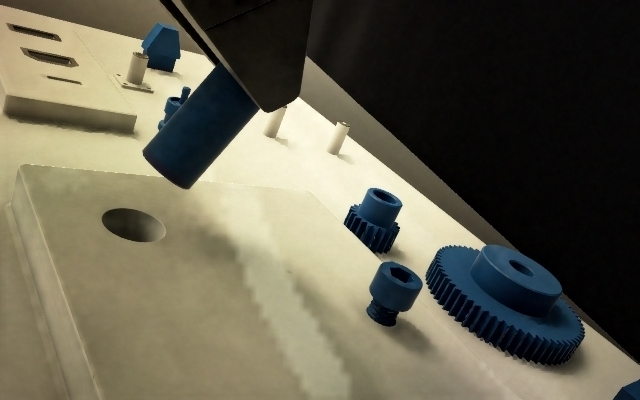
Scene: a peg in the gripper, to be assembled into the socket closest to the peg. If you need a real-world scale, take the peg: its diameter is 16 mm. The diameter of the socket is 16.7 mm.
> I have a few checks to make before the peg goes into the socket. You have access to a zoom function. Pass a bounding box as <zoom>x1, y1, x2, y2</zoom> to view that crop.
<zoom>40, 90, 300, 350</zoom>
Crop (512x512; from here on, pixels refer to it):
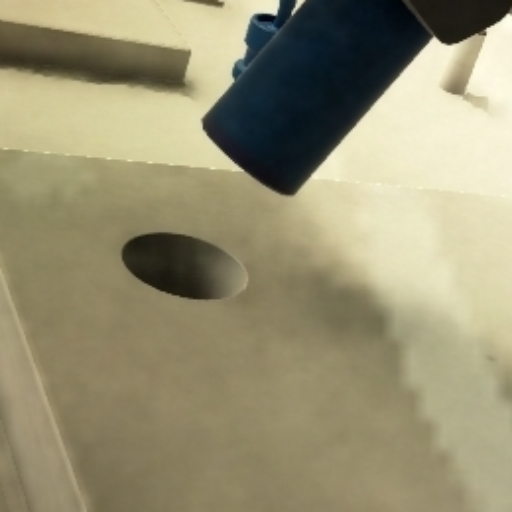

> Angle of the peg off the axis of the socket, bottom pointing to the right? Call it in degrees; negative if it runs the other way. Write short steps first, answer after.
Bottom at (246, 159)
20 mm back along its center line: (342, 50)
If it were straight, that would be at (288, 26)
The difference has a component of 60.1 px to the right
At about 7.7 px/mm, that's 60.1 / 7.7 = 7.8 mm
Its back end leans asin(7.8 / 20) = 23° that way, so its bottom points to the left
So: -23

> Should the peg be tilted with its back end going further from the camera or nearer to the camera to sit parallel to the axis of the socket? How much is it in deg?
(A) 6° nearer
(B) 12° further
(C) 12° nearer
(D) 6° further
C

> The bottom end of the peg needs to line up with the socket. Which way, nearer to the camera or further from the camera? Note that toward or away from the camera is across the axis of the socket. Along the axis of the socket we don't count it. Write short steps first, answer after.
Bottom at (246, 159), socket at (186, 264)
Gap along the axis ≈ 15.8 mm
Pushed straight in, it lands at (216, 256)
Its miss has a component of 15.4 px further from the camera
Scale that way ≈ 3.48 px/mm
Offset = 15.4 / 3.48 = 4.4 mm
So: nearer
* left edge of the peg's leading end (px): (199, 121)
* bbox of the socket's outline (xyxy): [123, 232, 247, 298]
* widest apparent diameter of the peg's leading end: 120 px
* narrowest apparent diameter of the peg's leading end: 21 px
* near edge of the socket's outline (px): (176, 294)
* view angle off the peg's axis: 80°
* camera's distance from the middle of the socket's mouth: 16.5 cm
